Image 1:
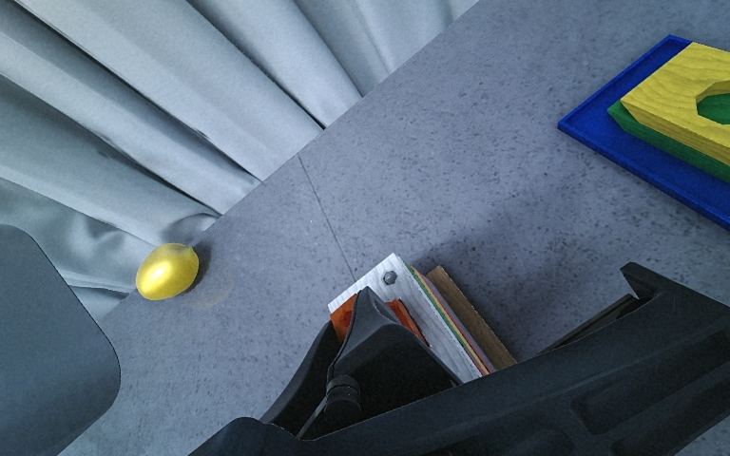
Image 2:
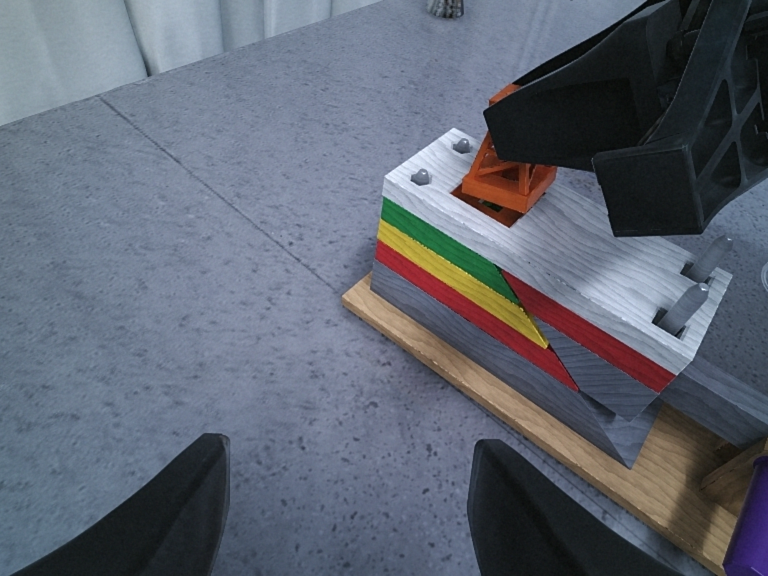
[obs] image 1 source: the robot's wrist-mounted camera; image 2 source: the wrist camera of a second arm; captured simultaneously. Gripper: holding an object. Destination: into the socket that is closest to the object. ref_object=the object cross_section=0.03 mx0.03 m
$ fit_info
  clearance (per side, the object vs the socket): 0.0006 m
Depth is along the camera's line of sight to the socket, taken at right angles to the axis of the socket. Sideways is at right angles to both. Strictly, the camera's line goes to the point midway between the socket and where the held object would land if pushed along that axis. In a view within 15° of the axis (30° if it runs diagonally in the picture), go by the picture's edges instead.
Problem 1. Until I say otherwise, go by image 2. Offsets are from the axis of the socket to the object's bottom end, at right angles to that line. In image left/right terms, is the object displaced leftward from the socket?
No
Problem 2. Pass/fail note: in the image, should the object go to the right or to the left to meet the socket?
To the left
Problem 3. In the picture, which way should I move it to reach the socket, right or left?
left
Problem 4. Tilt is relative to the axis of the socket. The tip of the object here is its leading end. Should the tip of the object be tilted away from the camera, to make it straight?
Yes
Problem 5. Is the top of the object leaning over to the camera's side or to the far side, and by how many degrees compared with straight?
To the far side, 2 degrees.
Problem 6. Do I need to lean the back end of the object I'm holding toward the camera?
Yes.
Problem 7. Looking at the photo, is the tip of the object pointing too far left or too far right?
It's pointing too far right.
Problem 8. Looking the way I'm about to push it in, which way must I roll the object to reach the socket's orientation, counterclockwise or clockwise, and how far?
Clockwise, 2°.
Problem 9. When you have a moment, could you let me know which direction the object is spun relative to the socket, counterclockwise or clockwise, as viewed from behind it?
Counterclockwise
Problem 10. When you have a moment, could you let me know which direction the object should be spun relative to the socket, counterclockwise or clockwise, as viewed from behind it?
Clockwise
